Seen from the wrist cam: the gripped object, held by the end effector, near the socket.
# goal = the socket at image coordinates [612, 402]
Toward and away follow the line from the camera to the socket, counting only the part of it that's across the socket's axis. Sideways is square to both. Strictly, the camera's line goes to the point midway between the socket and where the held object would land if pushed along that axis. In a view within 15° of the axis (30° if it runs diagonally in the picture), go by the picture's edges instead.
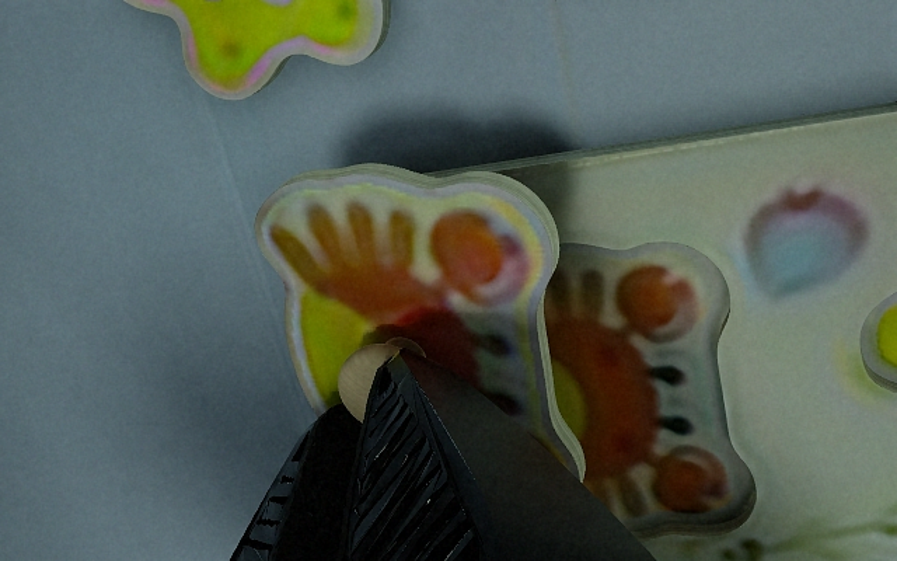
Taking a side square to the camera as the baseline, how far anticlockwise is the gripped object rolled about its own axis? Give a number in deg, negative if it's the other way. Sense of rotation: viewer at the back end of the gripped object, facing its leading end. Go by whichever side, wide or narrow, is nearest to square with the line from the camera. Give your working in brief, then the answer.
Across its leading end, its midline runs from (297, 343) to (573, 357)
Square to the camera, that would run from (303, 271) to (554, 428)
So it's rolled about 35° anticlockwise
Answer: 35

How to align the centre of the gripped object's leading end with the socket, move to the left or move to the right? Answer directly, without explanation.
right

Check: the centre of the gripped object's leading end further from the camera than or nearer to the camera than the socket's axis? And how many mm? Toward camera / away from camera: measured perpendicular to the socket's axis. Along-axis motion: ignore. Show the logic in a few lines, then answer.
Leading end at (428, 349), socket at (612, 402)
Gap along the axis ≈ 29.6 mm
Pushed straight in, it lands at (482, 272)
Its miss has a component of 61.0 px nearer to the camera
Scale that way ≈ 5.02 px/mm
Offset = 61.0 / 5.02 = 12.2 mm
Answer: 12.2 mm nearer

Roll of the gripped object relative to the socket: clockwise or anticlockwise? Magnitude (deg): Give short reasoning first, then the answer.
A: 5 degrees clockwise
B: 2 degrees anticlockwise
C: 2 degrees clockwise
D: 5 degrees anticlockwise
Across its leading end, its midline runs from (297, 343) to (573, 357)
Matched to the socket, that would run from (300, 353) to (571, 345)
So it's rolled about 5° clockwise
Answer: A

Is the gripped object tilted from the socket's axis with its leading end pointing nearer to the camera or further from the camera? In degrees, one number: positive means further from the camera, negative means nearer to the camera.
-6

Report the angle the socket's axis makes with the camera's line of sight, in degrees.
31

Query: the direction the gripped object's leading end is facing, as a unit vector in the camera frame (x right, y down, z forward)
[0.32, -0.48, 0.82]

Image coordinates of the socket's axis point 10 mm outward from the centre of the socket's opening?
(603, 431)
